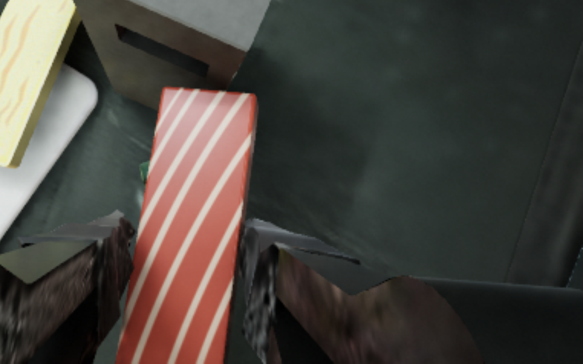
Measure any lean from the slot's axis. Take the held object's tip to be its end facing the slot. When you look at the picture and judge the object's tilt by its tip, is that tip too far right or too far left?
The tip is too far left.
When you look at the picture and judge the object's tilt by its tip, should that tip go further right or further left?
The tip should go further right.
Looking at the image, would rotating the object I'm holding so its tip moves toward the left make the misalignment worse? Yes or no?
Yes
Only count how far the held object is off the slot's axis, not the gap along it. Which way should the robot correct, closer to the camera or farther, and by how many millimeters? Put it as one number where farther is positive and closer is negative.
-5 mm
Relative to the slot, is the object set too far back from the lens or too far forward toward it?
Too far back from the lens, 5 mm.
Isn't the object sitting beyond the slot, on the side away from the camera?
Yes
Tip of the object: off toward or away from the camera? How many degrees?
Away, 3°
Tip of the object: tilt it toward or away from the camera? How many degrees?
Toward, 3°
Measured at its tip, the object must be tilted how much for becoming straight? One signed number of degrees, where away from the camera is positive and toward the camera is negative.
-3°
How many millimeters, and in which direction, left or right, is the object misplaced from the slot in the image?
17 mm, right
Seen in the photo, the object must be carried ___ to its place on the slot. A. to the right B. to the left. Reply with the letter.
B
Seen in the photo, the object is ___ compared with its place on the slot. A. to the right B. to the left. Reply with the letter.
A
